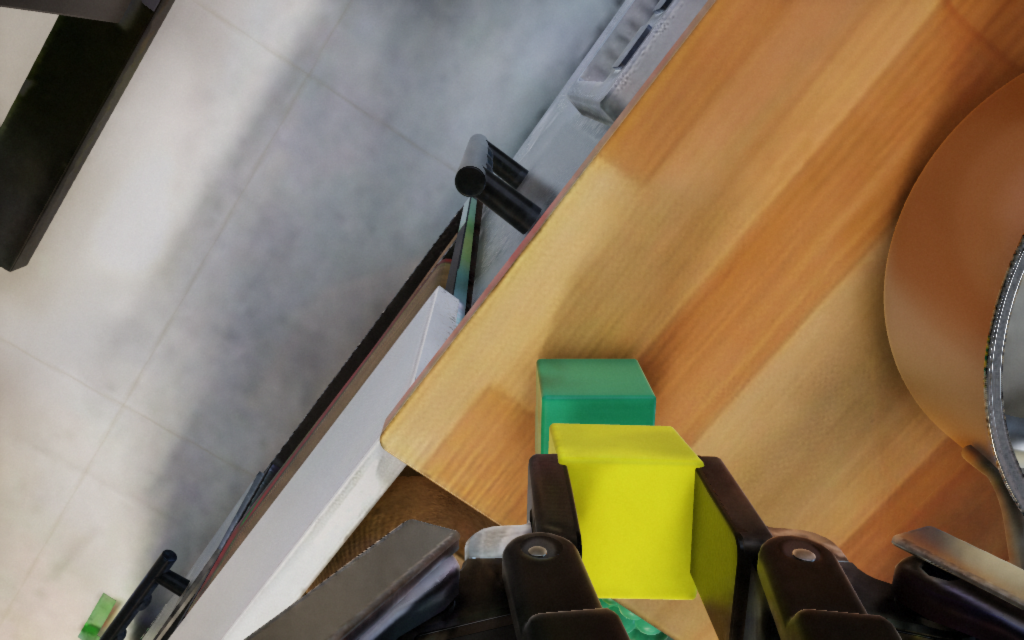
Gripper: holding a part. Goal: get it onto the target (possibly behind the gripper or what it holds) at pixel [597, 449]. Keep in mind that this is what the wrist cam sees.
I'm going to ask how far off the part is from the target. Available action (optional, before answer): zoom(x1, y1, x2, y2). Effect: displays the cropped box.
zoom(440, 360, 720, 640)
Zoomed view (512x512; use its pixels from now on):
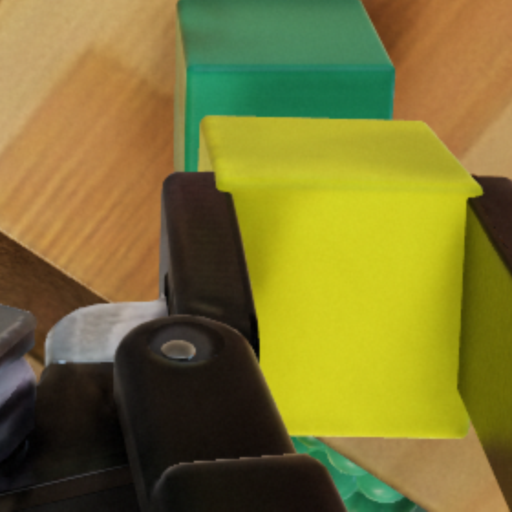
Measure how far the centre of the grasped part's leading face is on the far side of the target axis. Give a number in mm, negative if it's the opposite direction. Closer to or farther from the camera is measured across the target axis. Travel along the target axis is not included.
0.3
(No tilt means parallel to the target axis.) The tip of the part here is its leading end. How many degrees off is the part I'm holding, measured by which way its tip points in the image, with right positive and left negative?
-3°
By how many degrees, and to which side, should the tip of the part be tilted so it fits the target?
3° to the right
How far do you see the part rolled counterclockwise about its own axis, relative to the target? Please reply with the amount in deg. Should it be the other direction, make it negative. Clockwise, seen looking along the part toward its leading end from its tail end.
-2
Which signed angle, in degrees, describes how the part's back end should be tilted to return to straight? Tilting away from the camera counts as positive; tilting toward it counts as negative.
+10°
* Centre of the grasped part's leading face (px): (308, 226)
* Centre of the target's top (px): (288, 163)
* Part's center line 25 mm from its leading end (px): (339, 298)
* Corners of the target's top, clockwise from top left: (187, 68), (396, 67), (384, 254), (184, 255)
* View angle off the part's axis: 20 degrees
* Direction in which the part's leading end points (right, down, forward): [-0.02, -0.12, 0.99]
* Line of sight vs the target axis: 27 degrees
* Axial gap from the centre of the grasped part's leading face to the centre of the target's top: 17.9 mm
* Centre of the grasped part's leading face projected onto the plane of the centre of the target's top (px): (290, 164)
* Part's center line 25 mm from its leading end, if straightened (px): (339, 335)
